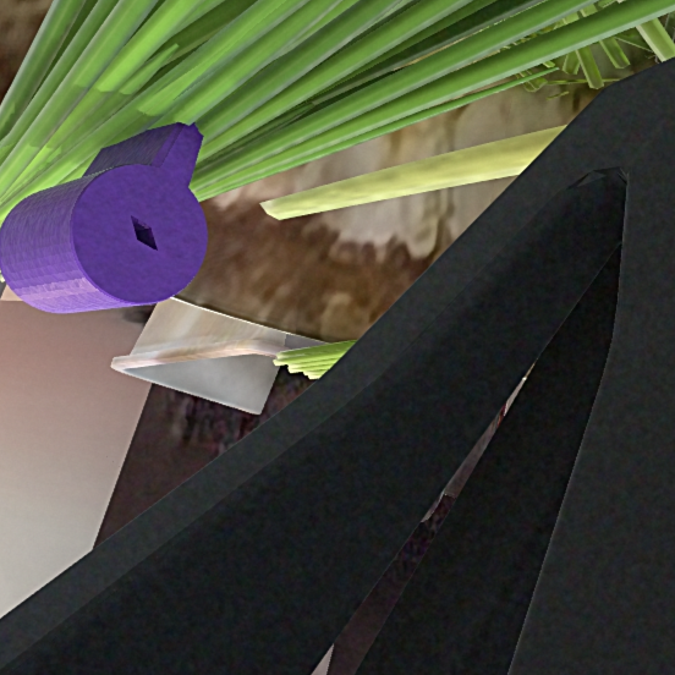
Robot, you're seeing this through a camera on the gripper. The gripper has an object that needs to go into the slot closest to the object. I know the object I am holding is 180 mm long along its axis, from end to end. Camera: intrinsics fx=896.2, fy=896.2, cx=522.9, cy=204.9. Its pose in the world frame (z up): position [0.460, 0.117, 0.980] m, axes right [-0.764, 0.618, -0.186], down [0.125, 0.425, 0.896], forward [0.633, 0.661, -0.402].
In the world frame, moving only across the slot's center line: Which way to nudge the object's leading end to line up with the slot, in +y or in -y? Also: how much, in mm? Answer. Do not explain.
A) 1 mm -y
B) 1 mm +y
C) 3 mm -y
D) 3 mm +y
C

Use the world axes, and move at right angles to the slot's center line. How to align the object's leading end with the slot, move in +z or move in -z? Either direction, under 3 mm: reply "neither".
neither

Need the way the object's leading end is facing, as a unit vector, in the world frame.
[0.98, 0.16, -0.12]

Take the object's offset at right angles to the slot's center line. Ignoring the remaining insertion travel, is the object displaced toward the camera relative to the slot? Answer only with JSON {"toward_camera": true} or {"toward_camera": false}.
{"toward_camera": false}

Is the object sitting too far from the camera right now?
Yes

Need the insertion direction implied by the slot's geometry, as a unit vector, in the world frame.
[1.00, 0.00, 0.00]

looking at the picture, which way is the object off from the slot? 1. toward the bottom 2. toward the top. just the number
1

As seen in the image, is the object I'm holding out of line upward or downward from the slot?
downward

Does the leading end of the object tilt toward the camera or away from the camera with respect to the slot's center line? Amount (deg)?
Away, 11°

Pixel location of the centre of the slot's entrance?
(143, 233)

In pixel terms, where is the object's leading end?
(267, 211)

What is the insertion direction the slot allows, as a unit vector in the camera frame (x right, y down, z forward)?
[-0.76, 0.13, 0.63]

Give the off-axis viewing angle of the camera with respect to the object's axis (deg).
23°

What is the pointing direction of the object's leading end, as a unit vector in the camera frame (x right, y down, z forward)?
[-0.63, 0.08, 0.77]

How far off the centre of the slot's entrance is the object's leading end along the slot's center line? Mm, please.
32 mm

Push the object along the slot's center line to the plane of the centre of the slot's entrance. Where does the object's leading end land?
(161, 233)

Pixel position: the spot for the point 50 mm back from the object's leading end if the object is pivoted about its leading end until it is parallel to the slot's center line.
(510, 161)
